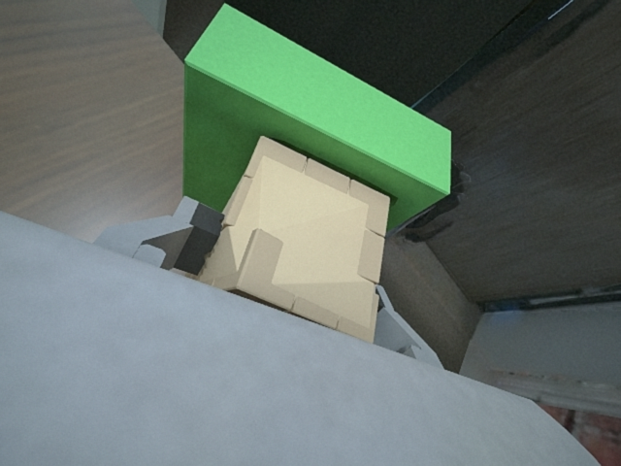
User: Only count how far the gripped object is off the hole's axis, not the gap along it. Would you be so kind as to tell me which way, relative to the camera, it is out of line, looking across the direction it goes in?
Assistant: Toward the camera
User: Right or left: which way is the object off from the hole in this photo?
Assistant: It's off to the left.
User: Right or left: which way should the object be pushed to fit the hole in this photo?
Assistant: It should be pushed to the right.
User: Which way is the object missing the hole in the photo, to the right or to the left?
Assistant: It's missing it to the left.
